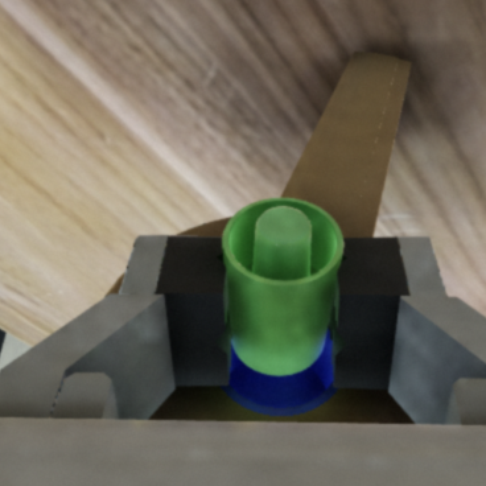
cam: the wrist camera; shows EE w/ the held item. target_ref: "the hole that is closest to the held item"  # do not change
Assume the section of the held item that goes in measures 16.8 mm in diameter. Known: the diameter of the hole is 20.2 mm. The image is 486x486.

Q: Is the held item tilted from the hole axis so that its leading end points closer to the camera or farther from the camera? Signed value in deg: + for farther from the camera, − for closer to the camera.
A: -1.7
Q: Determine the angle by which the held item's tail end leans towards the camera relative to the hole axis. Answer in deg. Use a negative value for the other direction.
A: -1.7
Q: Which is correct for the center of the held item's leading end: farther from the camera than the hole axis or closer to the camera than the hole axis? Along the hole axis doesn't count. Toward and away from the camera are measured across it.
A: Farther
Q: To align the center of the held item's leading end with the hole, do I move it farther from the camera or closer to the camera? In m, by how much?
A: Closer, 0.002 m
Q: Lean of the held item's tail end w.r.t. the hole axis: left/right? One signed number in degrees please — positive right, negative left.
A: -1.3
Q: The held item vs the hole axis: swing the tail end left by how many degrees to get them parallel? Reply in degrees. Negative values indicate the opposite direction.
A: -1.3
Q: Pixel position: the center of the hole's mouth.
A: (278, 353)
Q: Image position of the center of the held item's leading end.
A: (277, 336)
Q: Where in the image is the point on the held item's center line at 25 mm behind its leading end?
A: (283, 233)
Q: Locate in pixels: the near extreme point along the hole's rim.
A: (273, 407)
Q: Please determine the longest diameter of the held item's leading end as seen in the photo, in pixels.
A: 94 px
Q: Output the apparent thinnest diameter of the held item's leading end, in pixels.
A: 77 px
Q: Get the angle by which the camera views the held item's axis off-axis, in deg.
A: 35.6 degrees
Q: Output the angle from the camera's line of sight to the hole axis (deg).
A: 32.6 degrees
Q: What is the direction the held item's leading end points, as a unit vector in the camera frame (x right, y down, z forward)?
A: [0.00, 0.64, 0.77]
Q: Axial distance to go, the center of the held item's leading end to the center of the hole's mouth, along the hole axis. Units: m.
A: 0.001 m
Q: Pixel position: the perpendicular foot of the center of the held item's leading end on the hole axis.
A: (279, 349)
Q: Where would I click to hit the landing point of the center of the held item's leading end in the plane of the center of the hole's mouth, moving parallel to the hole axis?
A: (277, 341)
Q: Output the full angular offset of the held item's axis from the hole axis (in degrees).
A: 2.1 degrees
